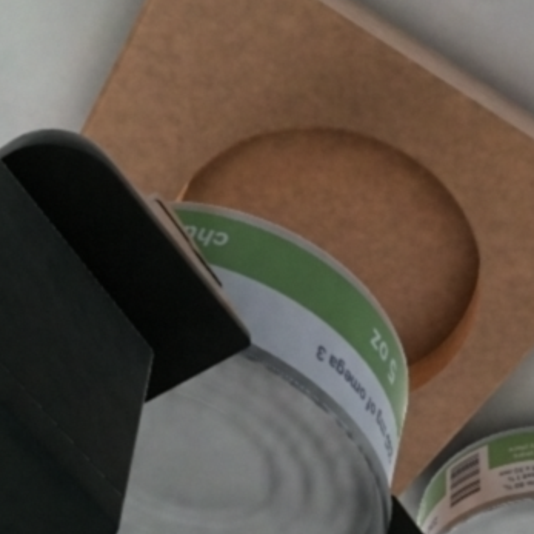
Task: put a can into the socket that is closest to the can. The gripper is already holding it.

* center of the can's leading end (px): [222, 346]
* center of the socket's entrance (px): [317, 279]
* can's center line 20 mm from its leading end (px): [192, 416]
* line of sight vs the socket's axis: 29 deg
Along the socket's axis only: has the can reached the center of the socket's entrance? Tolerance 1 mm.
no
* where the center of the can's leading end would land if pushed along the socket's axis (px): [261, 256]
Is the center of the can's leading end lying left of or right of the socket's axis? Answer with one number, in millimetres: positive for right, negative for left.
-16.0
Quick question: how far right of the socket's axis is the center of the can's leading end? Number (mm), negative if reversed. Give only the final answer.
-16.0
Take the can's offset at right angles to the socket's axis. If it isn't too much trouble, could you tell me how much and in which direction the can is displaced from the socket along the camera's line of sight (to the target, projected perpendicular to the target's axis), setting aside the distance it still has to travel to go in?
1.0 mm toward the camera
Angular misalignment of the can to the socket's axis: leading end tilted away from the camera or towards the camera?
towards
